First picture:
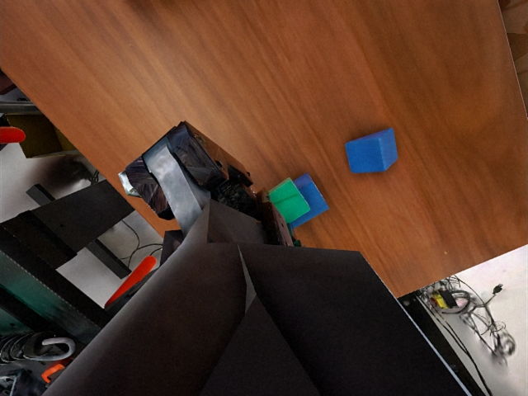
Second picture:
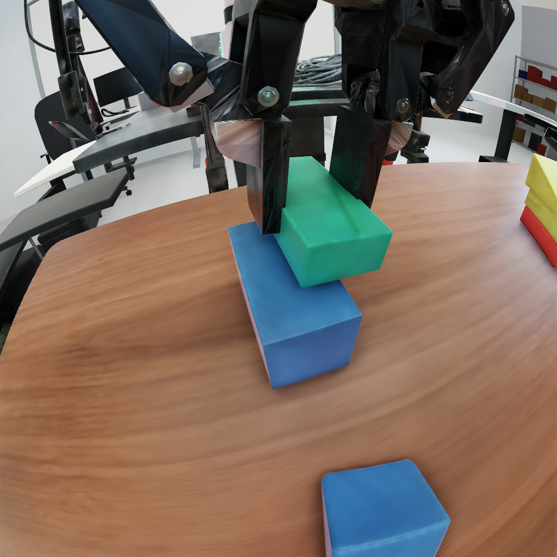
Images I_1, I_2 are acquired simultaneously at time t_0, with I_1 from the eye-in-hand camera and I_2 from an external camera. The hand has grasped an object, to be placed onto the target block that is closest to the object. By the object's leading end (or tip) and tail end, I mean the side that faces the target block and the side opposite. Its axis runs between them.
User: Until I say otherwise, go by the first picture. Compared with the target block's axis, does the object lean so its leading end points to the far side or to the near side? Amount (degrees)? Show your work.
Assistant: If it were straight, the object would be seen about 25° from end-on
It's seen about 19° from end-on
Its tail end leans 25 - 19 = 6° to the near side, so its leading end points to the far side
So: Far side, 6°
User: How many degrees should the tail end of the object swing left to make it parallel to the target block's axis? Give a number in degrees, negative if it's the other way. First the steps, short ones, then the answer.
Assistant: Leading end at x=268, y=210
10 mm back along its center line: x=268, y=215
If it were straight, that would be at x=268, y=216
The difference has a component of 0.1 px right
At about 1.27 px/mm, that's 0.1 / 1.27 = 0.1 mm
Its tail end leans asin(0.1 / 10) = 1° that way, so its leading end points left
So: 1
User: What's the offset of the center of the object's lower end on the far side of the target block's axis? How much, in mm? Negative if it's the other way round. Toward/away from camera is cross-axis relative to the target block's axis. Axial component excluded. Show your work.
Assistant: The first picture: leading end at x=268, y=210, target block at x=290, y=213
The second picture: leading end at x=305, y=223, target block at x=282, y=261
Let g be the gap along the axis, d the offset away from the first picture's camera, and s the offset to the right in the first picture
s ≈ -18.0 mm
In the first picture it looks -4.5 mm out along the axis: 0.44 g + 0.89 d + 0.1 s = -4.5
In the second picture it looks 13.4 mm out along the axis: 0.76 g + 0.18 d - 0.62 s = 13.4
Solving: g = 4.2 mm, d = -5.1 mm
So: -5.1
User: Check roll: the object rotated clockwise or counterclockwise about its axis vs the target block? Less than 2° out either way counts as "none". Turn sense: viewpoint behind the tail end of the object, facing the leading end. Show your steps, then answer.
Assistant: Across its leading end, its midline runs from x=239, y=229 to x=299, y=190
Matched to the target block, that would run from x=239, y=229 to x=299, y=191
So it's rolled about 1° counterclockwise
So: none
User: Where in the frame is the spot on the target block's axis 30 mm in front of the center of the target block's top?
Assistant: x=293, y=231
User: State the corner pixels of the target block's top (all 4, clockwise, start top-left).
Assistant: x=251, y=217, x=312, y=180, x=330, y=208, x=270, y=242
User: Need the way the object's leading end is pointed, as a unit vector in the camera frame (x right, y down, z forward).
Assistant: [0.05, -0.27, 0.96]
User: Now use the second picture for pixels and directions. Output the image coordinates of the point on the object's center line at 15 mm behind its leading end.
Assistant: x=309, y=187
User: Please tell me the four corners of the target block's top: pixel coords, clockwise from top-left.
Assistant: x=226, y=226, x=294, y=211, x=365, y=315, x=261, y=347
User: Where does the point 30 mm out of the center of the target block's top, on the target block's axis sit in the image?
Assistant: x=275, y=177
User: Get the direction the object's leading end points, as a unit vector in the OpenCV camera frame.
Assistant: [-0.03, 0.70, 0.71]
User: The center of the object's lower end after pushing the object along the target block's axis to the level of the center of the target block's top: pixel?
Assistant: x=306, y=232
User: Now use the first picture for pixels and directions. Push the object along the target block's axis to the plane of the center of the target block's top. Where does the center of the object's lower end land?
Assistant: x=268, y=208
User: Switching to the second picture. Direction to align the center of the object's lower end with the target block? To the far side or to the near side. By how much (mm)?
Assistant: Near side, 16.5 mm
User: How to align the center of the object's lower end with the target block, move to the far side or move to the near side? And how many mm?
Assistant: Near side, 16.5 mm
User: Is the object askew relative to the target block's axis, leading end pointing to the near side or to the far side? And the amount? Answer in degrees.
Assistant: Far side, 2°
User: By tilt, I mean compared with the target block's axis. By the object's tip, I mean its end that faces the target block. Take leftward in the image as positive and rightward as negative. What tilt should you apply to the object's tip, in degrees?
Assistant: -6°
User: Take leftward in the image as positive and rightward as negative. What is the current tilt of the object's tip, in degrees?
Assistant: 6°
